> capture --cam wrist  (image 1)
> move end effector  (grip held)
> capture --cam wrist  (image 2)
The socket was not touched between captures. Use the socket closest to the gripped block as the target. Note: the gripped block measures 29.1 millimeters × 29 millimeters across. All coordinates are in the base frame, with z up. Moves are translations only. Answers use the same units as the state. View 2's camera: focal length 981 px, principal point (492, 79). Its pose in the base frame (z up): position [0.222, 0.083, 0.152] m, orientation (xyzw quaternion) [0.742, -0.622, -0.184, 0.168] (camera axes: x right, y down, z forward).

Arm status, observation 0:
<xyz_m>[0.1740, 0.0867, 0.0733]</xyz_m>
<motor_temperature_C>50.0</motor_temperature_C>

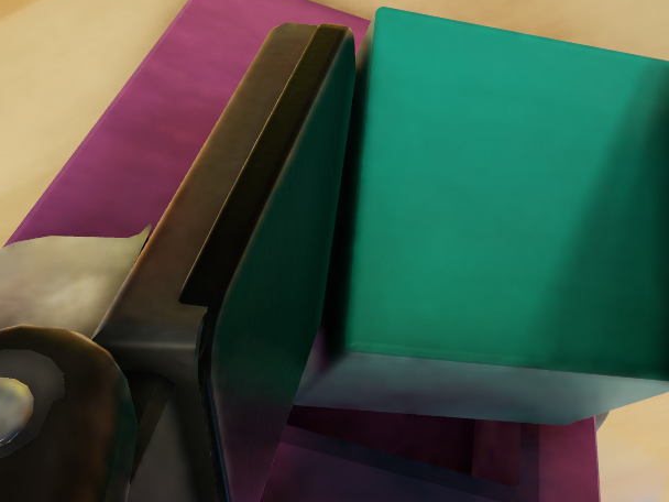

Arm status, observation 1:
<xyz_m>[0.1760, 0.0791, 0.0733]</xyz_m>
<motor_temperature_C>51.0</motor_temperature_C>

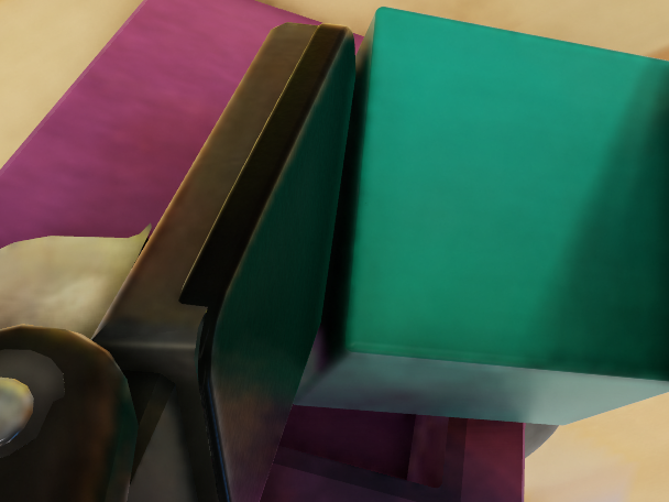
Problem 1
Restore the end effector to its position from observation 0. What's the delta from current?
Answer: [-0.0020, 0.0076, 0.0000]

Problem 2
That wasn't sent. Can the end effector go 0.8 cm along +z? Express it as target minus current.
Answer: [0.0000, 0.0000, 0.0080]
